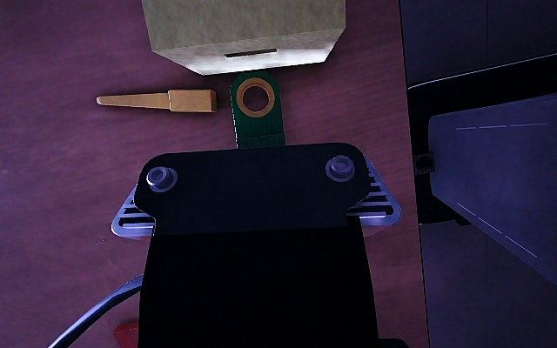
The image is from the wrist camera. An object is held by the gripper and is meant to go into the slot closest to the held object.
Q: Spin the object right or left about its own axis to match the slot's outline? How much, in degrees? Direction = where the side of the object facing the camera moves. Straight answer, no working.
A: 8 deg left

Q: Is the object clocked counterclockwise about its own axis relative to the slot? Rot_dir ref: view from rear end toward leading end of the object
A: no

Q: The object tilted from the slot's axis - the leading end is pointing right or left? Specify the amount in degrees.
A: 1 deg left

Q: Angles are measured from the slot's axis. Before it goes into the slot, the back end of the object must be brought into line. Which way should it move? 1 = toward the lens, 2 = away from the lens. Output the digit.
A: 2
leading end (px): (252, 73)
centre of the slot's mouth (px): (251, 53)
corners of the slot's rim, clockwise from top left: (223, 54), (276, 48), (277, 51), (227, 57)
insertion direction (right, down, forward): [-0.09, -0.96, -0.25]
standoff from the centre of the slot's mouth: 10 mm
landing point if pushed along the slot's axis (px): (250, 54)
